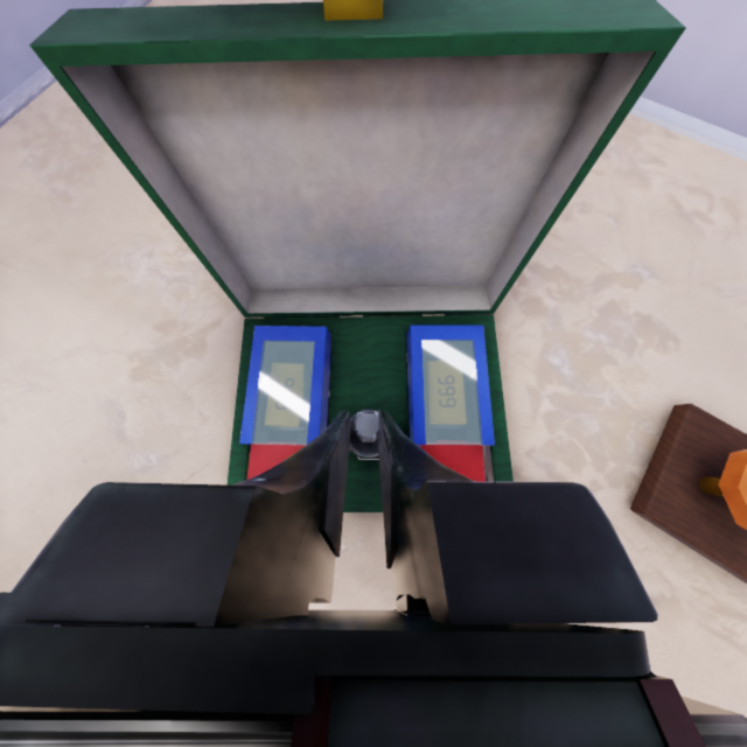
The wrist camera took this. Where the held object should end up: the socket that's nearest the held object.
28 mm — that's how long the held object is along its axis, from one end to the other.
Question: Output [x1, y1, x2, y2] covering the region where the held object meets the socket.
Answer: [300, 380, 420, 500]
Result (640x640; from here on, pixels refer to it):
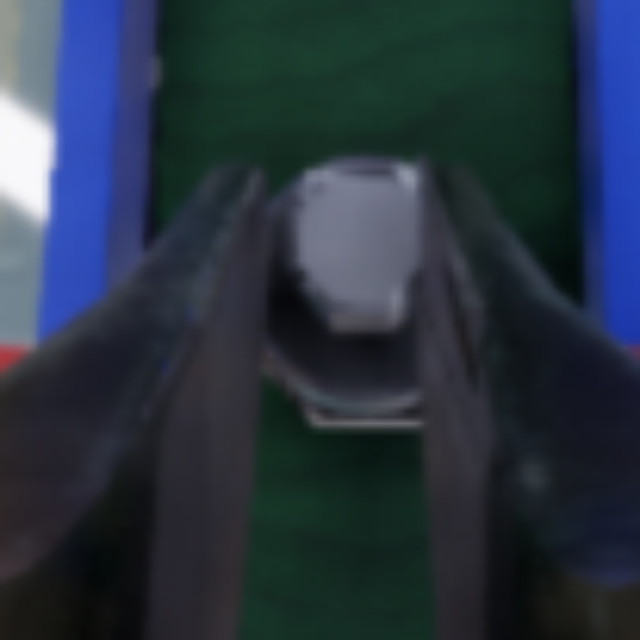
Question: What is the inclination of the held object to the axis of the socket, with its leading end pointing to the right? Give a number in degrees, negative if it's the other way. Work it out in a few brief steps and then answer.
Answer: Leading end at (368, 296)
20 mm back along its center line: (363, 256)
If it were straight, that would be at (362, 297)
The difference has a component of 0.4 px to the right
At about 9.9 px/mm, that's 0.4 / 9.9 = 0.0 mm
Its back end leans asin(0.0 / 20) = 0° that way
=> 0
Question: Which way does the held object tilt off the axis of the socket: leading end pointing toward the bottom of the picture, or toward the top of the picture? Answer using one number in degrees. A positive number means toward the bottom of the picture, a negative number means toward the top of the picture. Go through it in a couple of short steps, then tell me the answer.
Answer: Leading end at (368, 296)
20 mm back along its center line: (363, 256)
If it were straight, that would be at (362, 297)
The difference has a component of 41.1 px toward the top of the picture
At about 10.24 px/mm, that's 41.1 / 10.24 = 4.0 mm
Its back end leans asin(4.0 / 20) = 12° that way, so its leading end points toward the bottom of the picture
=> 12
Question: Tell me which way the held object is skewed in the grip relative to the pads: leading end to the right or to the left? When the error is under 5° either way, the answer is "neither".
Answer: neither
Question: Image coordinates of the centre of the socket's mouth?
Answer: (367, 296)
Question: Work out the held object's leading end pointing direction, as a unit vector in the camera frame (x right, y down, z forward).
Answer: [0.01, 0.41, 0.91]
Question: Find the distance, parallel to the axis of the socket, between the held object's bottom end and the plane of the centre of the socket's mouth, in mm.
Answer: Can't tell exactly from nearly end-on: probably 0 to 15 mm. A look from the side would settle it.
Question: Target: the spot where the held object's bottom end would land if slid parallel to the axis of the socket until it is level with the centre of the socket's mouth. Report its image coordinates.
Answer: (369, 296)
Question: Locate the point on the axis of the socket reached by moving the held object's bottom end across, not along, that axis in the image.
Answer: (366, 296)
